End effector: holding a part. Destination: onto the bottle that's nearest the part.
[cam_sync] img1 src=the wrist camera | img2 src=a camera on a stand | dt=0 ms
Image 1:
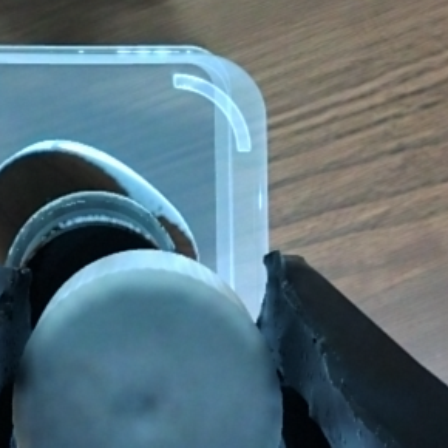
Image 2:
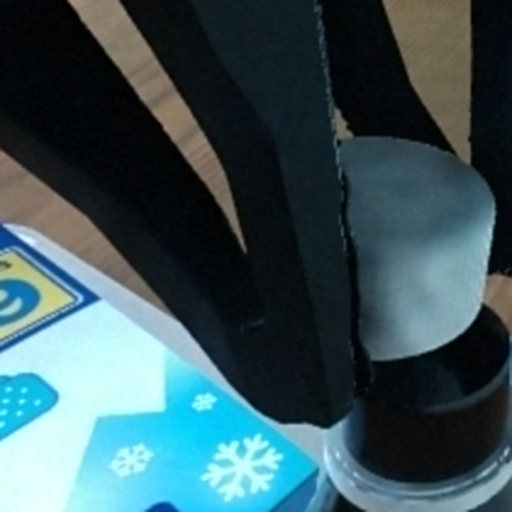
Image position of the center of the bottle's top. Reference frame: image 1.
[95, 307]

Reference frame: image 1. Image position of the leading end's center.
[146, 368]

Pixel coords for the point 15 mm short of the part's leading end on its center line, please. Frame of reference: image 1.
[146, 409]

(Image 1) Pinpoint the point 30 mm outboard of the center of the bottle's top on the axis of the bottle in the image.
[102, 388]

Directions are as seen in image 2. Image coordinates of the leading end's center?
[371, 284]

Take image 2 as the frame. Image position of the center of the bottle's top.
[427, 342]

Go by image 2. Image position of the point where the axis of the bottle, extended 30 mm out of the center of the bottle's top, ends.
[430, 163]

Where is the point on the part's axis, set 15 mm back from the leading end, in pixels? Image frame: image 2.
[383, 190]

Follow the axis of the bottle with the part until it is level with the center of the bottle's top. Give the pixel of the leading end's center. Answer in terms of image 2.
[372, 353]

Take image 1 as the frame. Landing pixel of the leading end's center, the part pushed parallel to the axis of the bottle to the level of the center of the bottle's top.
[138, 339]

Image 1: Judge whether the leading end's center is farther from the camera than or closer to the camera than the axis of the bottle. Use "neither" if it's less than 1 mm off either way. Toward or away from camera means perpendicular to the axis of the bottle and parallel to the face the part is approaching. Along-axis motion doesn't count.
farther

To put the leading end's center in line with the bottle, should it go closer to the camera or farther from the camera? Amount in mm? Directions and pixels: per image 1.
closer, 6 mm

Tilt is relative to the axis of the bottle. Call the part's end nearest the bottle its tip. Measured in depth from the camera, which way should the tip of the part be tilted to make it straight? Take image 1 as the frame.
Toward the camera

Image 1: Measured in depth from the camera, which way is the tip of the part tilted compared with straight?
Away from the camera

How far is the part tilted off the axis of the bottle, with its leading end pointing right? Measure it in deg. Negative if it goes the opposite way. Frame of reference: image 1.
4

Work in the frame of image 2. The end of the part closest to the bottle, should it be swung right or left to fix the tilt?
It should be swung right.

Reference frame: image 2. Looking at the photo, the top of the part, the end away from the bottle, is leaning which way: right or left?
right
